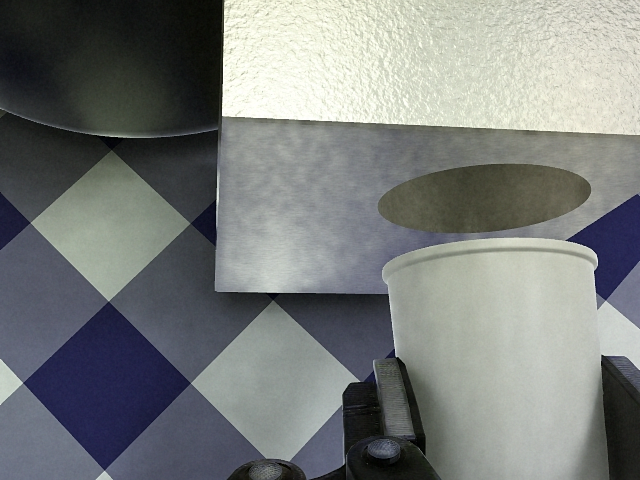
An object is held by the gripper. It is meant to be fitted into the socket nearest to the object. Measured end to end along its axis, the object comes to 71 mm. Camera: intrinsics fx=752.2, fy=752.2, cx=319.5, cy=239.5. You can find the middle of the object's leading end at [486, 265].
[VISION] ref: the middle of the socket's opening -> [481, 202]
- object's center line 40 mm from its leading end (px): [503, 454]
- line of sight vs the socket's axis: 71°
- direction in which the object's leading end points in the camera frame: [-0.02, -0.96, 0.28]
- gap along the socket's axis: 16.3 mm
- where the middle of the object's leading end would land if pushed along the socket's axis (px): [480, 196]
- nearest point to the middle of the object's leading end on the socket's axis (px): [488, 270]
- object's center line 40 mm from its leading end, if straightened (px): [503, 454]
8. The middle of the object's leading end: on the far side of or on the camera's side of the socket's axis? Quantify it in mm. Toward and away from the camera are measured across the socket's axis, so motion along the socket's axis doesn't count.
camera's side, 4.6 mm
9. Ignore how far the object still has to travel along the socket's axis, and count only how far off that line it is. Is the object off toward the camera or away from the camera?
toward the camera
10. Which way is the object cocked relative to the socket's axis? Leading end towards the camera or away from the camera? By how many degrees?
towards, 1°
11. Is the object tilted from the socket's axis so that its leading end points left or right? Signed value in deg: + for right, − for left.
0
